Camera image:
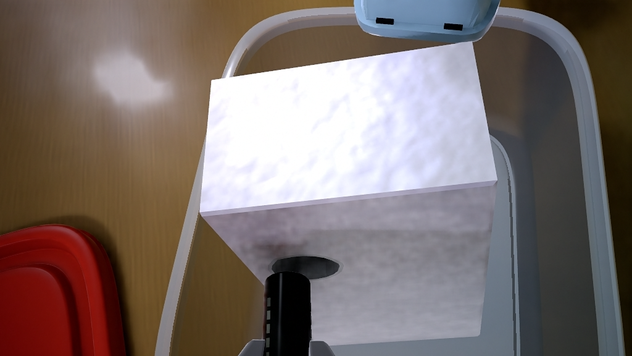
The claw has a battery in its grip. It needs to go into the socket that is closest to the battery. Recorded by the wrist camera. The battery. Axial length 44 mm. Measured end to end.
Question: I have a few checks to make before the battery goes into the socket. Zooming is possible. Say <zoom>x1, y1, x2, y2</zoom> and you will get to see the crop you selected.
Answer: <zoom>190, 196, 350, 356</zoom>
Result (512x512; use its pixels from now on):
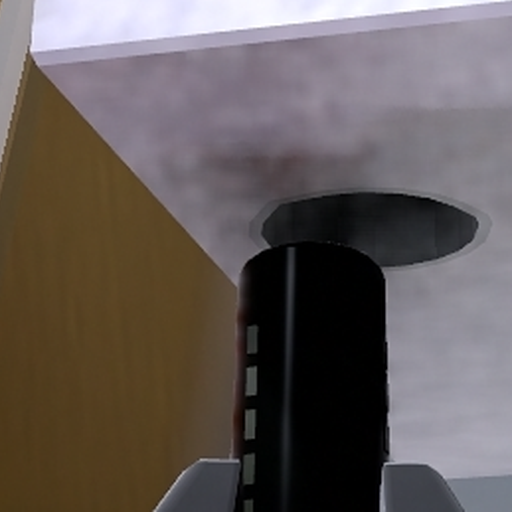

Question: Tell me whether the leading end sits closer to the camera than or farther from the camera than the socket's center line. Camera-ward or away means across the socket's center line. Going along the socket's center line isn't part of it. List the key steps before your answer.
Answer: Leading end at (311, 258), socket at (367, 232)
Gap along the axis ≈ 1.4 mm
Pushed straight in, it lands at (311, 239)
Its miss has a component of 7.6 px farther from the camera
Scale that way ≈ 4.96 px/mm
Offset = 7.6 / 4.96 = 1.5 mm
So: Farther

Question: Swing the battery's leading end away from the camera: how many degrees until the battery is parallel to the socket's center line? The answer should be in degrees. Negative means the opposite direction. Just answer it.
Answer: -10

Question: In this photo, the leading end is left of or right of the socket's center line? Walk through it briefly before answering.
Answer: Leading end at (311, 258), socket at (367, 232)
Gap along the axis ≈ 1.4 mm
Pushed straight in, it lands at (311, 239)
Its miss has a component of 55.5 px left
Scale that way ≈ 14.26 px/mm
Offset = 55.5 / 14.26 = 3.9 mm
So: Left

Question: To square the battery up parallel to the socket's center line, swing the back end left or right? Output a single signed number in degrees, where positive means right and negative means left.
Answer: 0
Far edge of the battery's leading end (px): (312, 293)
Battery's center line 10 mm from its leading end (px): (310, 390)
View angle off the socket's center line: 70 degrees
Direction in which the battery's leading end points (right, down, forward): [-0.02, -0.77, 0.63]
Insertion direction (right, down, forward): [-0.01, -0.88, 0.48]
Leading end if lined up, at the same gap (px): (367, 251)
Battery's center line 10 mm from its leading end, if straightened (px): (309, 400)
